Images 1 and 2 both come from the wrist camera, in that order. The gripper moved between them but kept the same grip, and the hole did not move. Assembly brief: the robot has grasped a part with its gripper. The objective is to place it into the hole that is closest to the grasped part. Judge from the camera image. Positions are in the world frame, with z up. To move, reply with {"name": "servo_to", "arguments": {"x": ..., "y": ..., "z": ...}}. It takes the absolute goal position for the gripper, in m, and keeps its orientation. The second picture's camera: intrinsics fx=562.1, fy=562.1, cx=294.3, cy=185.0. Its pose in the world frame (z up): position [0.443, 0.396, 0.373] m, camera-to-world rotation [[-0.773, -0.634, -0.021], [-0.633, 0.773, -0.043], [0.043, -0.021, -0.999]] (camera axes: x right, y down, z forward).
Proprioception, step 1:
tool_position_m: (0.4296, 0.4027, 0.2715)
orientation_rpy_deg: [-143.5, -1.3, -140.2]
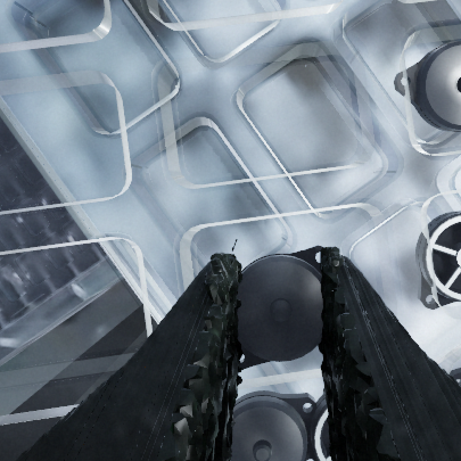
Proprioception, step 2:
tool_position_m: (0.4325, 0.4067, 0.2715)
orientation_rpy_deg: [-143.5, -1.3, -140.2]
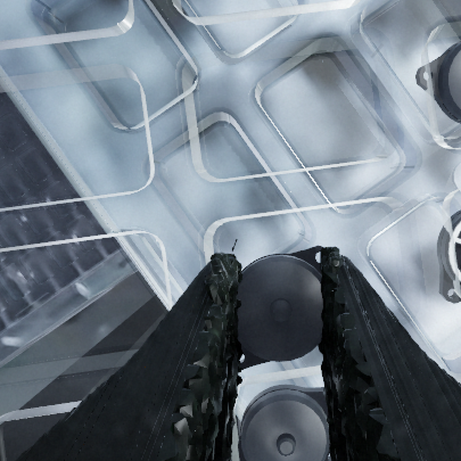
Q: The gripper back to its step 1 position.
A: {"name": "servo_to", "arguments": {"x": 0.4296, "y": 0.4027, "z": 0.2715}}
